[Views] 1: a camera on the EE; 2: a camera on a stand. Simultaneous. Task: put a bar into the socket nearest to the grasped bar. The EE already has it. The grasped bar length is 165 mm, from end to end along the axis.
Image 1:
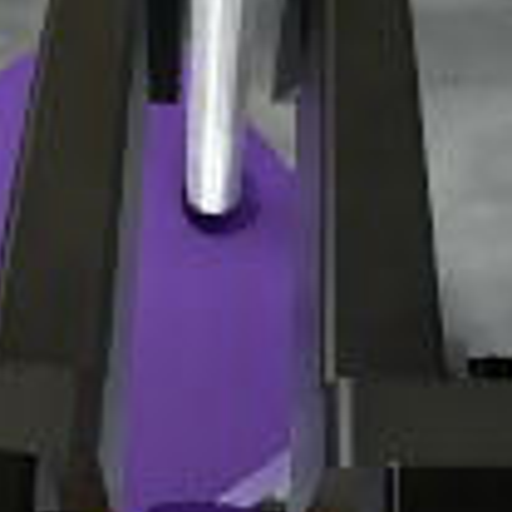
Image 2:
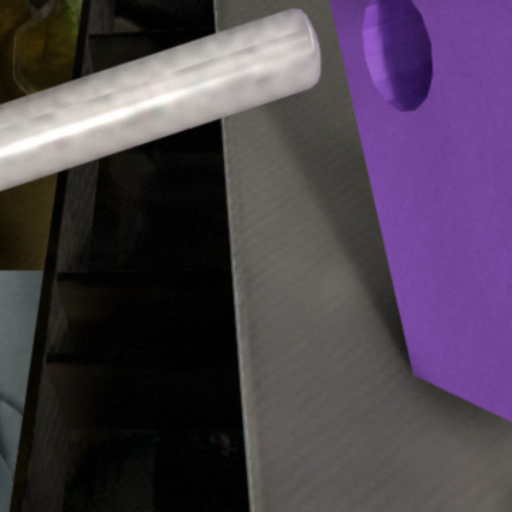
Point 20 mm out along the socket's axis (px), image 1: (210, 146)
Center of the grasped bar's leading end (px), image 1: (213, 194)
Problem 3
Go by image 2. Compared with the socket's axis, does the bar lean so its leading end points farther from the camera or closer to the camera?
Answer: Closer
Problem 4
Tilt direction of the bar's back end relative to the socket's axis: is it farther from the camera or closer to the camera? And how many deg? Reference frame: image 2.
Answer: Farther, 9°
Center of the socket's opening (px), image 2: (395, 51)
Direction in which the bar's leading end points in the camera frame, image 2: [0.95, -0.31, 0.02]
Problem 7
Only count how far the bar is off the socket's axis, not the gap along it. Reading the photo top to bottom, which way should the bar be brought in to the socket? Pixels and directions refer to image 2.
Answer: Toward the bottom
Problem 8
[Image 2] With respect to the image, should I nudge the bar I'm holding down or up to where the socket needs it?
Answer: down
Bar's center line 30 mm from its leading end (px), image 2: (62, 124)
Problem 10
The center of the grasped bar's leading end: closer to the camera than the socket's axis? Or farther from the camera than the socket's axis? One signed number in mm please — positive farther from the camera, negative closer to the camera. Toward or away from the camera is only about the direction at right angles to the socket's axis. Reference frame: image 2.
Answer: -3
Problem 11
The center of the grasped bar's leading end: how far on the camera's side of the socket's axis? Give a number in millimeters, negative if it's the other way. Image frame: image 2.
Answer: 3
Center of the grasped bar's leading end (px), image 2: (310, 45)
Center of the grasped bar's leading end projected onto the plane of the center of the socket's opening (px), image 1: (219, 224)
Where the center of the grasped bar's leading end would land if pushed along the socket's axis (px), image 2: (403, 14)
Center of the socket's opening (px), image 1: (220, 198)
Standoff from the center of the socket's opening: 12 mm
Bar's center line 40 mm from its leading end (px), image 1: (222, 56)
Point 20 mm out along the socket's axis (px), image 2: (249, 102)
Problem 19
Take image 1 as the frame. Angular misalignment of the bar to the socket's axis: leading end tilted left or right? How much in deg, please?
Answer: Left, 8°
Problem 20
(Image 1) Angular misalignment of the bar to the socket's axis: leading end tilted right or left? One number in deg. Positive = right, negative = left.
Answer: -8
